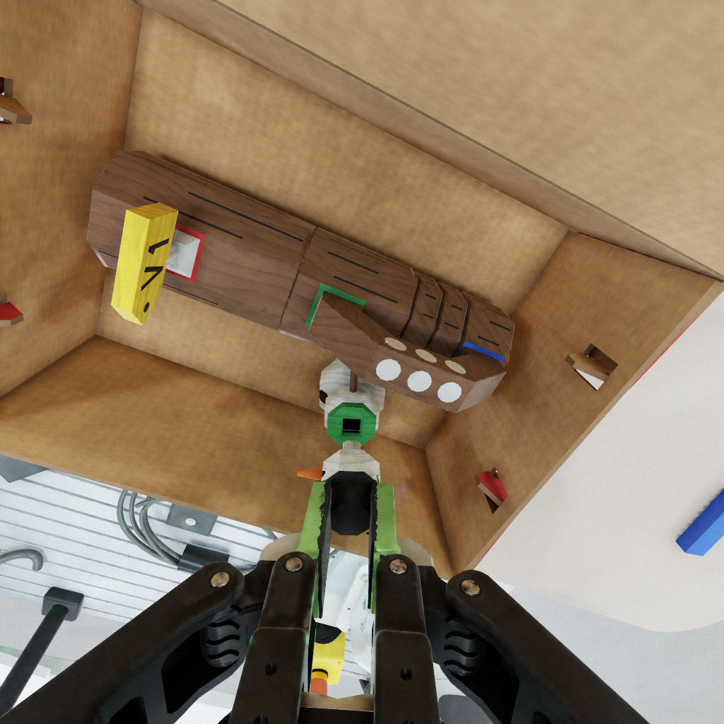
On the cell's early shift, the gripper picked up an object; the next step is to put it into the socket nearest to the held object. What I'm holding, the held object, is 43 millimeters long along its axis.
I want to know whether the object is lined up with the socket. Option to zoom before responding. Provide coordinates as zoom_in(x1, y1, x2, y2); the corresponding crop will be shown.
zoom_in(280, 400, 390, 510)
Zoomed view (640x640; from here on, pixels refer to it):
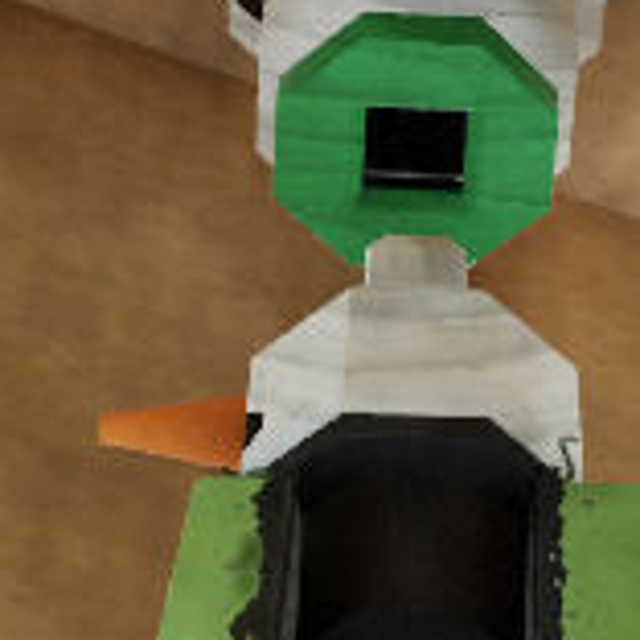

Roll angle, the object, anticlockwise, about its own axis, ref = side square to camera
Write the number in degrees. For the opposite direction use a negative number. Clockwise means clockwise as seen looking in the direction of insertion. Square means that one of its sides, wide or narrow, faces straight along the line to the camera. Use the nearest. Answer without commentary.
-1

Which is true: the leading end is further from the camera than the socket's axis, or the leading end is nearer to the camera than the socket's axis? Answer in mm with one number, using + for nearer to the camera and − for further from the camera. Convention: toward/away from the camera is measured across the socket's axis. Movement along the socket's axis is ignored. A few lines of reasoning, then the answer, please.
Leading end at [415, 260], socket at [414, 158]
Gap along the axis ≈ 16.8 mm
Pushed straight in, it lands at [418, 136]
Its miss has a component of 23.0 px nearer to the camera
Scale that way ≈ 9.24 px/mm
Offset = 23.0 / 9.24 = 2.5 mm
Final answer: +2.5
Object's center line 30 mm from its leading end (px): [409, 549]
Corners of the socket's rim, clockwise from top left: [359, 108], [476, 113], [469, 208], [354, 203]
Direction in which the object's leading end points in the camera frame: [-0.01, -0.49, 0.87]
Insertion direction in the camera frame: [-0.01, -0.46, 0.89]
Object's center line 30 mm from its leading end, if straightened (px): [410, 540]
